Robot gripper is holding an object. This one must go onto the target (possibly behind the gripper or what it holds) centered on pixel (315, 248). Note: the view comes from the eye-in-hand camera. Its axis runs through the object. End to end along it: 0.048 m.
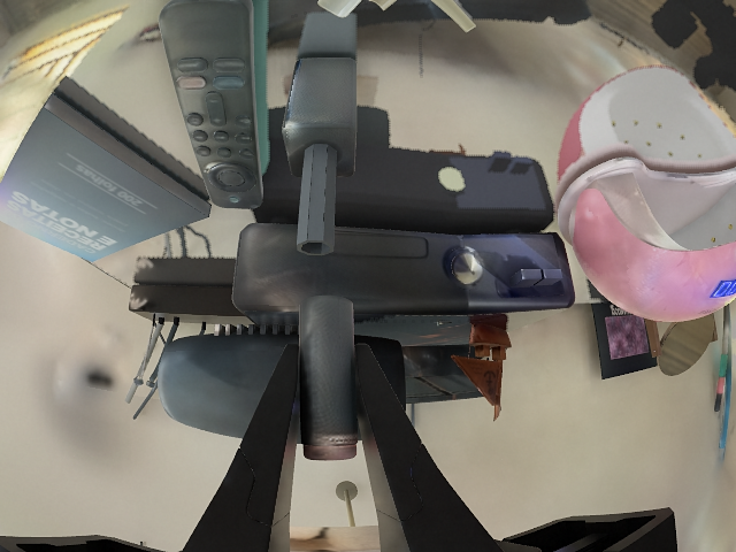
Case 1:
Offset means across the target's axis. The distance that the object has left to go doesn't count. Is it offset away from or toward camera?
Away
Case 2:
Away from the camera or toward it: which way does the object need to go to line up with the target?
toward
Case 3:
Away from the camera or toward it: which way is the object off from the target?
away
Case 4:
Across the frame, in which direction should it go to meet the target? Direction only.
left
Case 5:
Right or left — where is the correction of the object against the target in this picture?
Left
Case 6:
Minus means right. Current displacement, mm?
-4 mm
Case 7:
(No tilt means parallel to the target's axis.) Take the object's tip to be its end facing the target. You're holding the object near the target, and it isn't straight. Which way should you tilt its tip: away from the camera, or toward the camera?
toward
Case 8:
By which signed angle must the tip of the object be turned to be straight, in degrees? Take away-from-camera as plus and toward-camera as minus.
-8°
